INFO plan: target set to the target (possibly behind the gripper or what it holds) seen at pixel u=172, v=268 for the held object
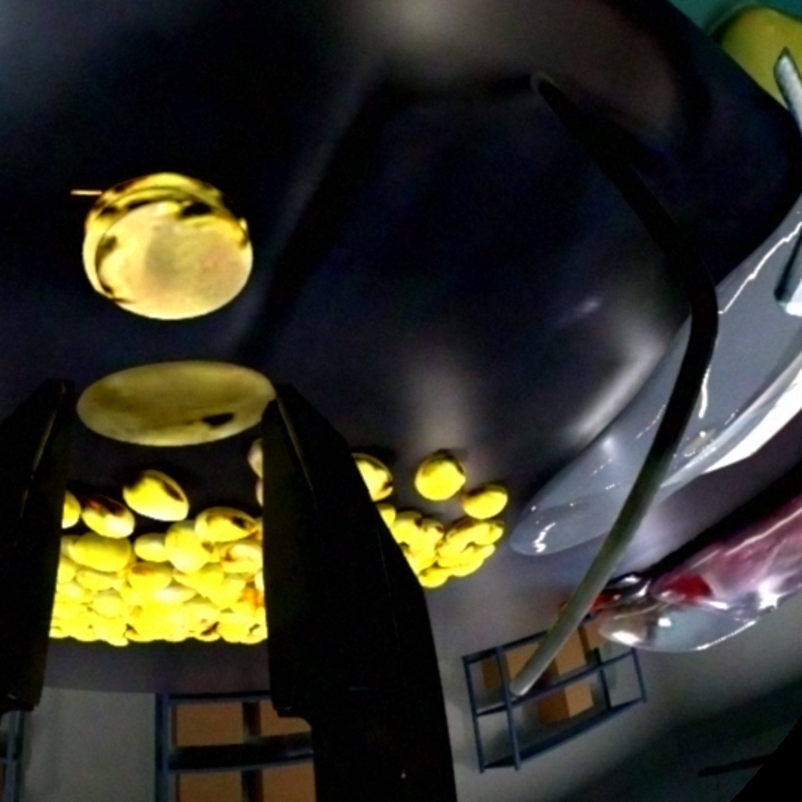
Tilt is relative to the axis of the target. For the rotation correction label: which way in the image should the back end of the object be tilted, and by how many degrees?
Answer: Left, 3°

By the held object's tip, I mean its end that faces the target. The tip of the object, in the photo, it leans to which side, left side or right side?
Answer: left

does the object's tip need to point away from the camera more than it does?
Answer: yes

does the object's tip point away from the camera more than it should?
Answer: no

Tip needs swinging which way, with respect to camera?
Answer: Away from the camera.
